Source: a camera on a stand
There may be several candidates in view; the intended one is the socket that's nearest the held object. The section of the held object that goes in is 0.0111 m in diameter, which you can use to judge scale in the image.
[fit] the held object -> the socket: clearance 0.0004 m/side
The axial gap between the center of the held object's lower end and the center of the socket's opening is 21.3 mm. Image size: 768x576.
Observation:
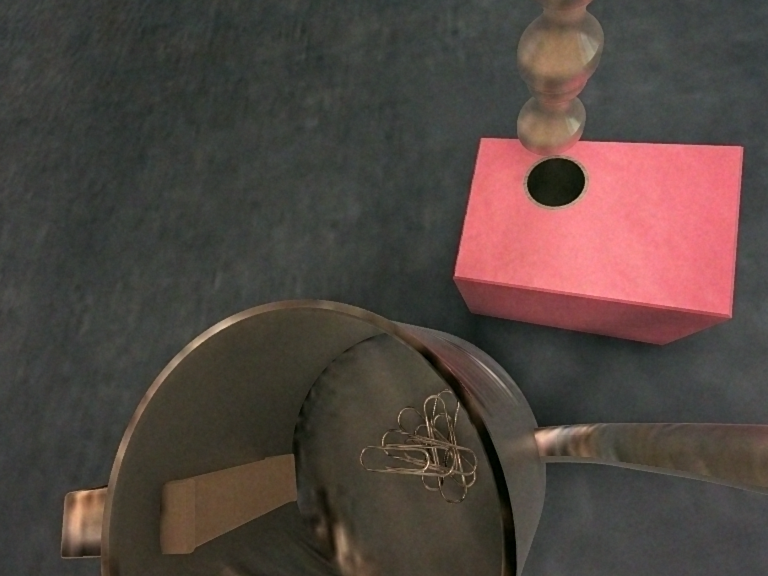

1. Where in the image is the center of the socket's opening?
x=555, y=182

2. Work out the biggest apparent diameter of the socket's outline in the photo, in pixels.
58

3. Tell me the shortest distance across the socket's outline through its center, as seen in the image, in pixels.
48

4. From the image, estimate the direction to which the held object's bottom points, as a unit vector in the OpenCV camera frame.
[0.27, 0.26, 0.93]

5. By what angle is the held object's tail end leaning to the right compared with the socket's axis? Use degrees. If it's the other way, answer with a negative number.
1

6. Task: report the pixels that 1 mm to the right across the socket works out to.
4.8

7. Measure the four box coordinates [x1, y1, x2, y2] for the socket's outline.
[527, 158, 585, 206]

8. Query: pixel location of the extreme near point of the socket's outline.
x=551, y=207

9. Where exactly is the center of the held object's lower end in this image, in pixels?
x=549, y=130

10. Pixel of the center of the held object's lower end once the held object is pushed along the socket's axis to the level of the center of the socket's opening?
x=542, y=186

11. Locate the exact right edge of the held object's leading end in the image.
x=582, y=131

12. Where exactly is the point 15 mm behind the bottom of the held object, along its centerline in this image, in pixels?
x=558, y=68

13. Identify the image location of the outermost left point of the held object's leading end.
x=517, y=130

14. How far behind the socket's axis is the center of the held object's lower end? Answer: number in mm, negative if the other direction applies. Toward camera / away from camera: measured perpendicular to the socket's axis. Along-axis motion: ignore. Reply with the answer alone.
-1.3

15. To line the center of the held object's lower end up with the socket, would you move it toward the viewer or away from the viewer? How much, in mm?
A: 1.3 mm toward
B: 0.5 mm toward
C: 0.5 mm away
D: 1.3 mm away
D
